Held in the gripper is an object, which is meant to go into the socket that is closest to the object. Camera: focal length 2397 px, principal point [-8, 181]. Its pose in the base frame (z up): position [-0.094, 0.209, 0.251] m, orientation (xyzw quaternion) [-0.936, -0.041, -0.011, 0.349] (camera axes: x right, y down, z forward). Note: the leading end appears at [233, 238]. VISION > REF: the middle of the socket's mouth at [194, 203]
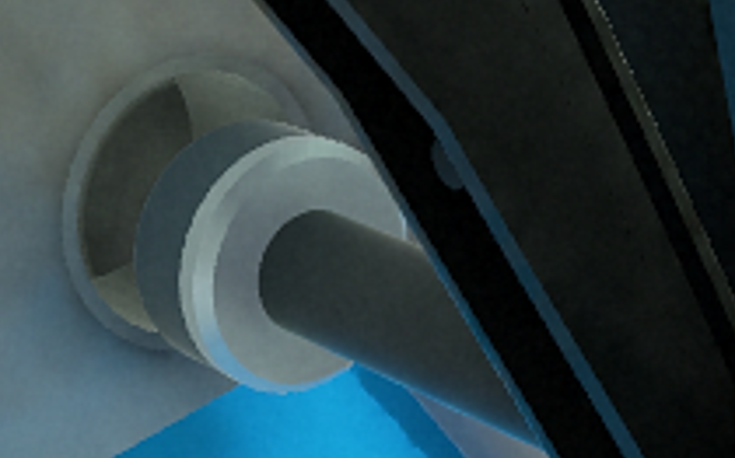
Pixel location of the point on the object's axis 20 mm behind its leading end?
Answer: [416, 316]
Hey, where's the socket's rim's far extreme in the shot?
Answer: [293, 245]
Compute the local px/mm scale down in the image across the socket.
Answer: 14.6
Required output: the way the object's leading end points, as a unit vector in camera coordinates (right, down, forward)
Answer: [-0.48, -0.22, 0.85]
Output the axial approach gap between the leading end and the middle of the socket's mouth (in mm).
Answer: 1.4 mm
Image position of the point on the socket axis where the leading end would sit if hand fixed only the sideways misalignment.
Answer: [205, 208]
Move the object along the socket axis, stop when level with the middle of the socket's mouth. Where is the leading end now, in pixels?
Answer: [222, 234]
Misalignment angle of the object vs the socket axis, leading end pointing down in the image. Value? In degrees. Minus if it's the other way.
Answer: 0
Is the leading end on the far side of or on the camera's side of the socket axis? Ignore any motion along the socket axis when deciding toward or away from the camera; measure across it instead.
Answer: far side
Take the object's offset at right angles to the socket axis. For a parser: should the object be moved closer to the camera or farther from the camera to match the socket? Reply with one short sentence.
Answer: It should be moved closer to the camera.
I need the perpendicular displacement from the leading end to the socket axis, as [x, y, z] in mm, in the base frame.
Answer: [-2.2, 0.4, 2.5]
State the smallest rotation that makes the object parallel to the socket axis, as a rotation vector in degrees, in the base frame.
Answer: [0, 0, 0]
